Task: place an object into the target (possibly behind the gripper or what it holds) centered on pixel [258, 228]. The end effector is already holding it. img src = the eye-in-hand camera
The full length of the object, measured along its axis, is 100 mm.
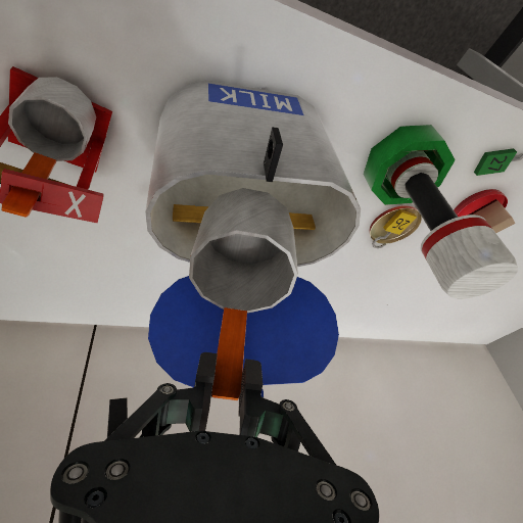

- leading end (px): [247, 229]
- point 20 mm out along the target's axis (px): [261, 250]
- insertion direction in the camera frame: [-0.11, -0.79, 0.60]
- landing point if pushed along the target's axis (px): [246, 218]
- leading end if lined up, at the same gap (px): [260, 239]
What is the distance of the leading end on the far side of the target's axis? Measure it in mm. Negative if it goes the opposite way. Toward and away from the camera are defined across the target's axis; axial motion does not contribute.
-11.3
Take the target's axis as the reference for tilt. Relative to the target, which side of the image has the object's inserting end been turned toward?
Right
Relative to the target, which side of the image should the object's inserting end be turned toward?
Left
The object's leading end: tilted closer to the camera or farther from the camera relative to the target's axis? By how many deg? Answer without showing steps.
farther, 14 degrees
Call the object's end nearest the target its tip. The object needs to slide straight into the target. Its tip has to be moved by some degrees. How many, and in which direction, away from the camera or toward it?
14 degrees, toward the camera.
